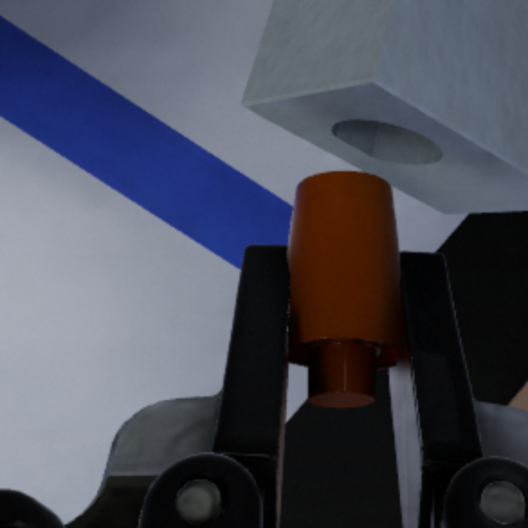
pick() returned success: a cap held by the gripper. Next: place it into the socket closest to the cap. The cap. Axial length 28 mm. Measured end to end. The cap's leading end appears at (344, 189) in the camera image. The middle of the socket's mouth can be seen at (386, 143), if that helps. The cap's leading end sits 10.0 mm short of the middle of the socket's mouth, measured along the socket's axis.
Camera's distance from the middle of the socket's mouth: 16.1 cm
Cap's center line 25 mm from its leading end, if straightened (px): (300, 370)

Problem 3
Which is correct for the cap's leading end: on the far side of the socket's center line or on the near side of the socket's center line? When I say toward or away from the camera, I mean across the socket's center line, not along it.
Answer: Near side

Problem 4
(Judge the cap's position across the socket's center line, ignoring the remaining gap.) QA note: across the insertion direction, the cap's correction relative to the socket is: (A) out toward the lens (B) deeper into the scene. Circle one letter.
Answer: B
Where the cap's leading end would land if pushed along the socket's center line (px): (359, 126)

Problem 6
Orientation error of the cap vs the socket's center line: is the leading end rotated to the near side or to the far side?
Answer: Far side

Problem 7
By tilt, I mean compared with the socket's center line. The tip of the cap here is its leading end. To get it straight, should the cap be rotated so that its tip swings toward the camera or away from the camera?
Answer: Toward the camera
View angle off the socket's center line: 72.0°

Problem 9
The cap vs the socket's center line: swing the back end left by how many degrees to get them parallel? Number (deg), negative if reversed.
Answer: +12.7

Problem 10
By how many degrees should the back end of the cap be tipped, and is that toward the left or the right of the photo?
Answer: 12.7°, toward the left.
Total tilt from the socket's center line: 14.4°
